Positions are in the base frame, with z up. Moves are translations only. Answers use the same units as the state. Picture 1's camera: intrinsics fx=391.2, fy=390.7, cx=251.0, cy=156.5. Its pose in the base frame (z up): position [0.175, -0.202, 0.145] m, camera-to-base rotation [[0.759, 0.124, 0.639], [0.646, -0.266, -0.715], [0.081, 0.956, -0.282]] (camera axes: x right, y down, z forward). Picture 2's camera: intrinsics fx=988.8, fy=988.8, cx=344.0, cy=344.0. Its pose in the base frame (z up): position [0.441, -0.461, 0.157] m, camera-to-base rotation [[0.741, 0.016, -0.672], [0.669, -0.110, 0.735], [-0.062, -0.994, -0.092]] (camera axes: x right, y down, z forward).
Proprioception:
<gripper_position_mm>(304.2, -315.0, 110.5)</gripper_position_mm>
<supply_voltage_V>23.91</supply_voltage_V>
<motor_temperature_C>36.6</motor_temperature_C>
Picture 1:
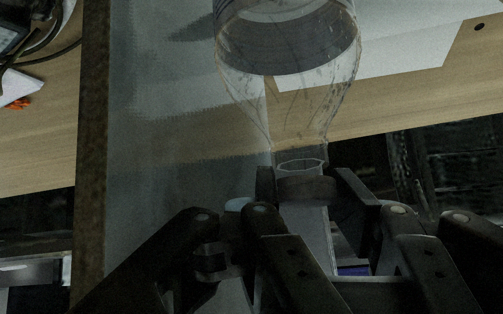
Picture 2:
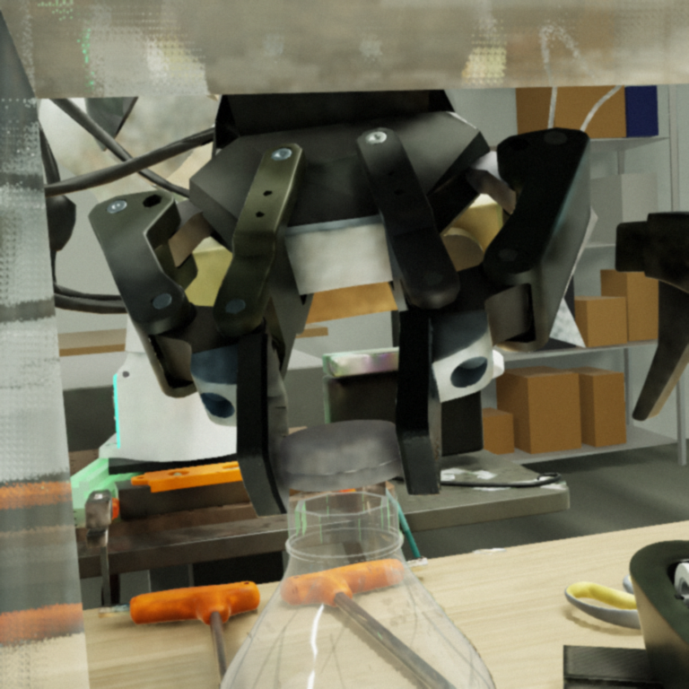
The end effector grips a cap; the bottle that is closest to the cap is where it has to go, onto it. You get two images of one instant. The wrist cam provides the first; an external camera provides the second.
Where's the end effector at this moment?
(304.2, -315.0, 110.5)

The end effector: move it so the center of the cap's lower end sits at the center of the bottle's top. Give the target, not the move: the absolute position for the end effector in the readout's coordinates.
(301.9, -314.0, 103.8)

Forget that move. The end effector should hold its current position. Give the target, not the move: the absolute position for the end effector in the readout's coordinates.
(304.2, -315.0, 110.5)
